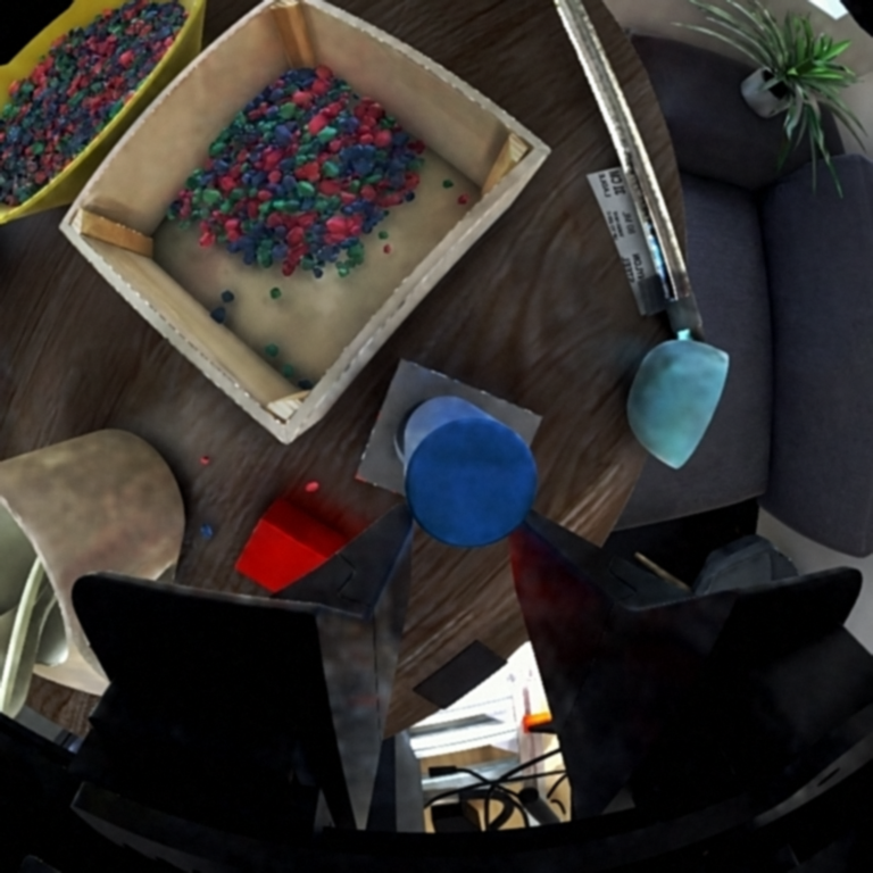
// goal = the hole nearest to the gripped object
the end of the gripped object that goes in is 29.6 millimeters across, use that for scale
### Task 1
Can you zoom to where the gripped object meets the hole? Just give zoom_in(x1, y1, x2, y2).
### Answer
zoom_in(330, 390, 530, 590)
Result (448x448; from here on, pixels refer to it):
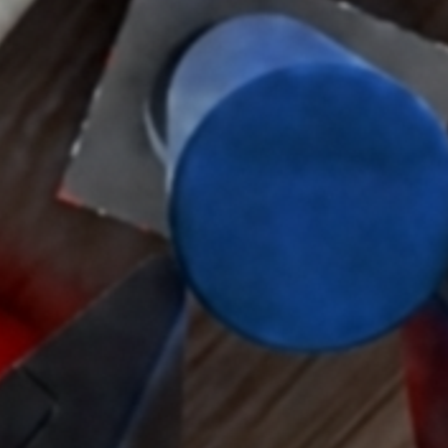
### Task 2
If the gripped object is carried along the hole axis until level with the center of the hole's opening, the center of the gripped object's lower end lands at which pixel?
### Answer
(256,99)
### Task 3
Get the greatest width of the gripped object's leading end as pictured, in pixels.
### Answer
189
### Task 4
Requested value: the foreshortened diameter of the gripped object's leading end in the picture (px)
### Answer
184
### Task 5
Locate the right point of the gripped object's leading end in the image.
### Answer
(355,106)
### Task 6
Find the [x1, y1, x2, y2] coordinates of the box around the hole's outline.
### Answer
[146, 18, 329, 199]
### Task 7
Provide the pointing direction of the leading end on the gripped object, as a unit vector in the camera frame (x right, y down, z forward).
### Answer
[-0.07, -0.16, 0.98]
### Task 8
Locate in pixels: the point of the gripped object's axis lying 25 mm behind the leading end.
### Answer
(280,140)
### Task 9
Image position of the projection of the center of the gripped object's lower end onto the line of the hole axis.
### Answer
(242,120)
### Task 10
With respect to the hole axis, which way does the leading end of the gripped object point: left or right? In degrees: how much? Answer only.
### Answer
0°
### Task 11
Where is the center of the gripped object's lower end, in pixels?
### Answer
(262,108)
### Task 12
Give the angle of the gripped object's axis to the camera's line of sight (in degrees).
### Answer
11
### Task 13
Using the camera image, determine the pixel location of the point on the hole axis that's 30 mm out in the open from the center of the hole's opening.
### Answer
(256,151)
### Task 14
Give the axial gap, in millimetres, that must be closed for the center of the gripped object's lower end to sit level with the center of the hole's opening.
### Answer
Can't tell exactly from nearly end-on: probably 0 to 15 mm. A look from the side would settle it.
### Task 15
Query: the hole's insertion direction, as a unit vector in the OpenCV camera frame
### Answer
[-0.08, -0.17, 0.98]
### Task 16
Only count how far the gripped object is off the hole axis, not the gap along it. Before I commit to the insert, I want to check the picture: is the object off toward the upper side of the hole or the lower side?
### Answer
It's off toward the upper side in the picture.
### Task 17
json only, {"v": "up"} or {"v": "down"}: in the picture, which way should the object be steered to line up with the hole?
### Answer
{"v": "down"}
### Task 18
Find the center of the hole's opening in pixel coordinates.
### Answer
(238,110)
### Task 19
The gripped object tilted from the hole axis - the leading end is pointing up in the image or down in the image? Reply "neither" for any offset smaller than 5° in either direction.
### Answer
neither
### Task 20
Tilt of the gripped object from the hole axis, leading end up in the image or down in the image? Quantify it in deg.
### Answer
1° down
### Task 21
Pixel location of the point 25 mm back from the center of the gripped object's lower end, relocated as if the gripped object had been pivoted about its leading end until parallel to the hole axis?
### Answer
(281,142)
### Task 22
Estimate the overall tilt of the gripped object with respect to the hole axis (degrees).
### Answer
1
